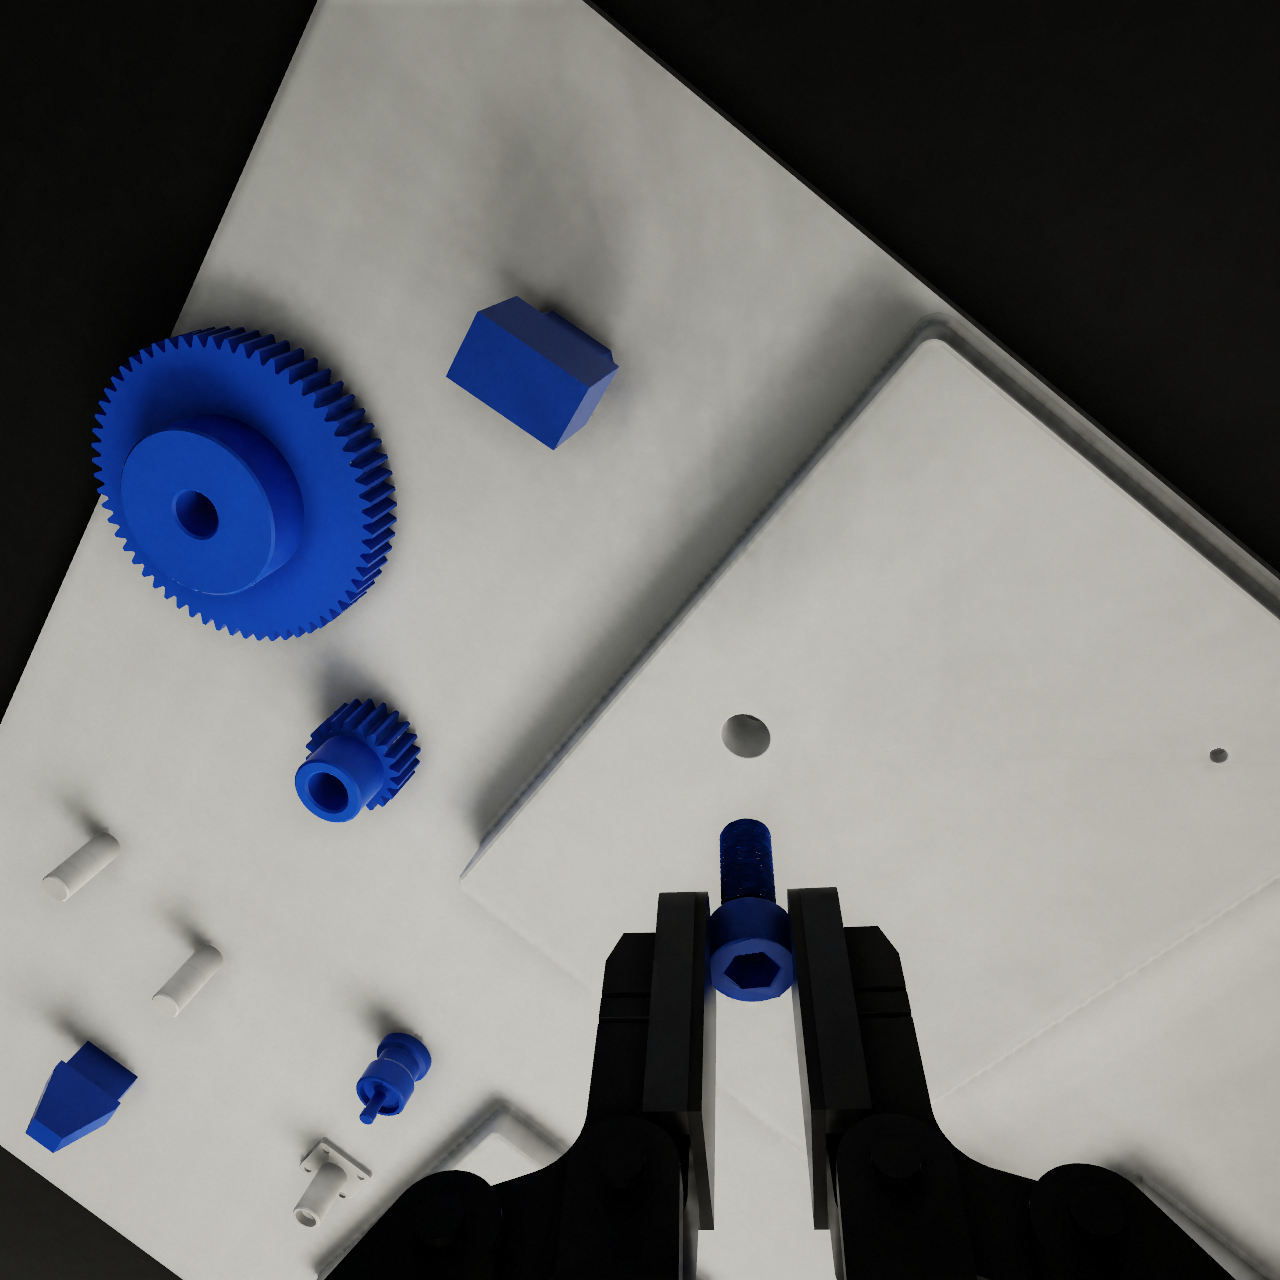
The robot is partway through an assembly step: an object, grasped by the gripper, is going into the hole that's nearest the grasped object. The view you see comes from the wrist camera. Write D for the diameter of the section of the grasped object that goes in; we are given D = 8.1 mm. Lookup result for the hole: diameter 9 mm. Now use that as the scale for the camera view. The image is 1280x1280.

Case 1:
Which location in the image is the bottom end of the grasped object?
(745, 836)
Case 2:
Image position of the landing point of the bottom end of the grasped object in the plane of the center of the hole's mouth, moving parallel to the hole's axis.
(777, 740)
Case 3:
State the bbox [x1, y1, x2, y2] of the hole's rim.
[721, 714, 769, 757]
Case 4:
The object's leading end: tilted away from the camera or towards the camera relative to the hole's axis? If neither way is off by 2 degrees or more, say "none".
none
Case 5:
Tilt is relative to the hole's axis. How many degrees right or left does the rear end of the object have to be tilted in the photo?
14.0° left.
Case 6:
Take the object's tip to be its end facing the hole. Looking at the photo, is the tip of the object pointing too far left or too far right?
It's pointing too far left.
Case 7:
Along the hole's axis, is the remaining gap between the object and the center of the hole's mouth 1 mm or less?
no
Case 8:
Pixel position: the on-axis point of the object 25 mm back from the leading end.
(751, 954)
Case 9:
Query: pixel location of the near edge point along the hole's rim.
(752, 716)
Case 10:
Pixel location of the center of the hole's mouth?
(745, 736)
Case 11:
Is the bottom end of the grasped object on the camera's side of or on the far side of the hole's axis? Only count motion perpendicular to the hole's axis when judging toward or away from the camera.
camera's side
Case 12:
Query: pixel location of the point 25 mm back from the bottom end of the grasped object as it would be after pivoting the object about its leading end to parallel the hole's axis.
(710, 939)
